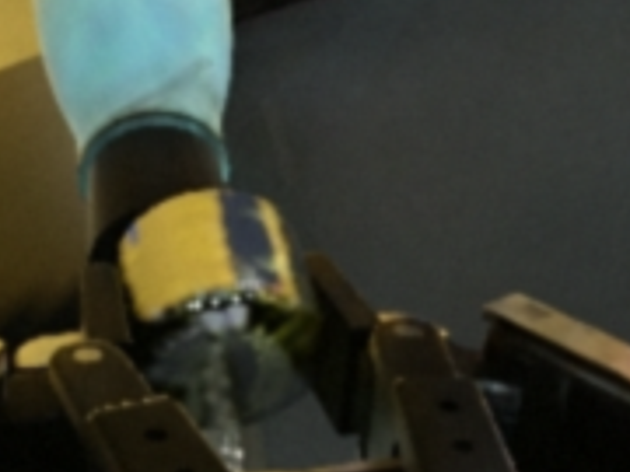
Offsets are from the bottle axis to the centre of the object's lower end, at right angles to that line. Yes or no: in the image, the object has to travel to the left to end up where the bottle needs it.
Yes
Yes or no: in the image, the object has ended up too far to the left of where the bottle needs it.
No
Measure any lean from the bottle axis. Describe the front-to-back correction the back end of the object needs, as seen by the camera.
Leaning away from the camera
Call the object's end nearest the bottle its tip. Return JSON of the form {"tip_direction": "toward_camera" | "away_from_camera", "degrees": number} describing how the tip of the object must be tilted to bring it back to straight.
{"tip_direction": "toward_camera", "degrees": 4.3}
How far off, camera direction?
7.7 mm too close to the camera.
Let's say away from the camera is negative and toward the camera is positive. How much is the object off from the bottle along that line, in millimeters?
+7.7 mm
